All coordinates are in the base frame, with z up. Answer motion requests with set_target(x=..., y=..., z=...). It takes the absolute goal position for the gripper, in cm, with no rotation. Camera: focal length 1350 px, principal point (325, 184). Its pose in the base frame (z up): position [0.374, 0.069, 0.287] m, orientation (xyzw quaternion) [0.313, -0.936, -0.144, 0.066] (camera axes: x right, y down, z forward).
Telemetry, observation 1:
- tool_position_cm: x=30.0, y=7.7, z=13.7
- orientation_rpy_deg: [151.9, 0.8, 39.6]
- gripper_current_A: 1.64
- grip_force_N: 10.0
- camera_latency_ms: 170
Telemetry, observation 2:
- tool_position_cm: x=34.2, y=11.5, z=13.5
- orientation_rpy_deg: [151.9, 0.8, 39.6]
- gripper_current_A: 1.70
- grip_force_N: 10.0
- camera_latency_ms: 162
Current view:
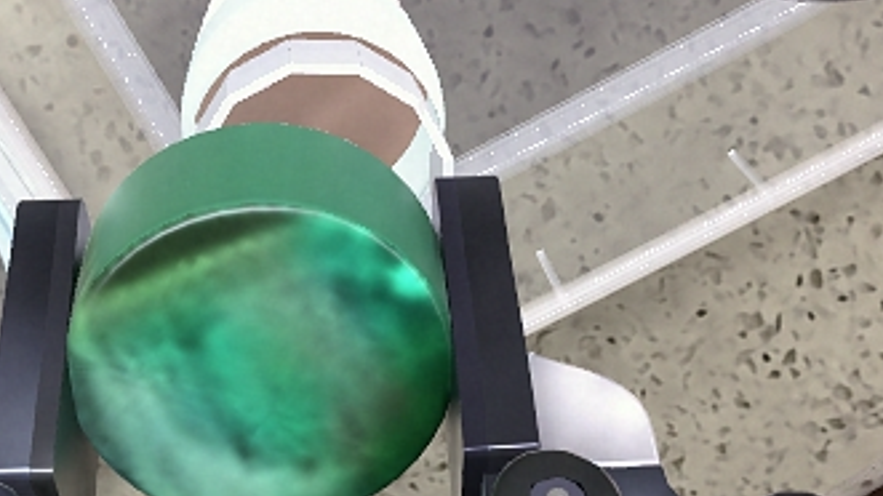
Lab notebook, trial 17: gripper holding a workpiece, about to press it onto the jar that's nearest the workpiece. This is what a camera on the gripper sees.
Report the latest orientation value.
[151.9, 0.8, 39.6]

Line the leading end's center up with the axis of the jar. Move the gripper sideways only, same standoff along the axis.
set_target(x=33.7, y=10.9, z=13.5)

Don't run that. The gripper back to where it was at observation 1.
set_target(x=30.0, y=7.7, z=13.7)
